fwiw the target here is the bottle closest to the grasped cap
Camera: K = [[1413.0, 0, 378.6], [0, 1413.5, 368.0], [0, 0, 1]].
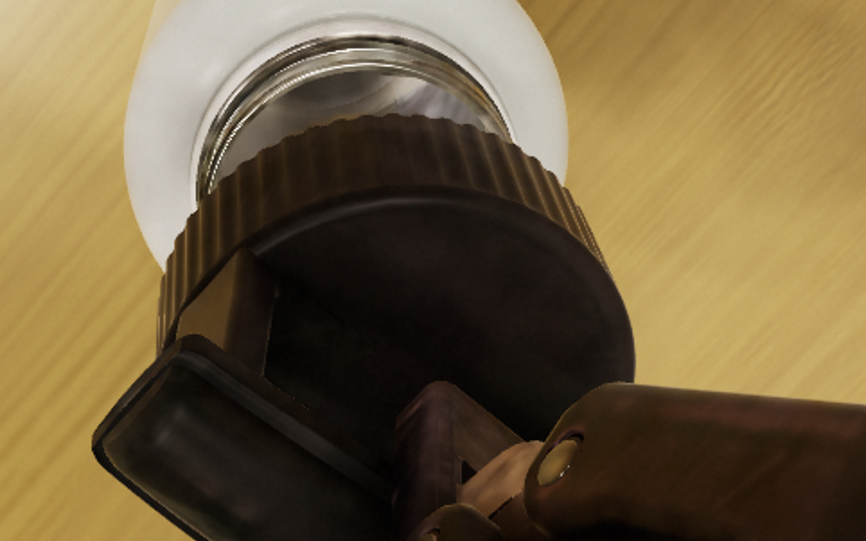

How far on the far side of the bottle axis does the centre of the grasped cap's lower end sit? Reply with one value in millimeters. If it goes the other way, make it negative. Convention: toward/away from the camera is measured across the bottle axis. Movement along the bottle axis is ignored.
0
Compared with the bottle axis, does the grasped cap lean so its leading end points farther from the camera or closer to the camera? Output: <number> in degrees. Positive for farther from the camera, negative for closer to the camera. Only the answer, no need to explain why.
-11
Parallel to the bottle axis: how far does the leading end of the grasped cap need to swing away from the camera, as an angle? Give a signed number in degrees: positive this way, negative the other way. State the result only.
+11
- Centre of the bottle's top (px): (364, 222)
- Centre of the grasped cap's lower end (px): (381, 313)
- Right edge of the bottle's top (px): (526, 188)
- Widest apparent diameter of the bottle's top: 326 px
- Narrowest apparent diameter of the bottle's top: 306 px
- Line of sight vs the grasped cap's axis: 35 deg
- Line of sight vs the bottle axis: 20 deg
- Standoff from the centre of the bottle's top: 41 mm
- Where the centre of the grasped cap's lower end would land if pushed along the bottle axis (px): (363, 221)
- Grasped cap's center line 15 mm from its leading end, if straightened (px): (390, 355)
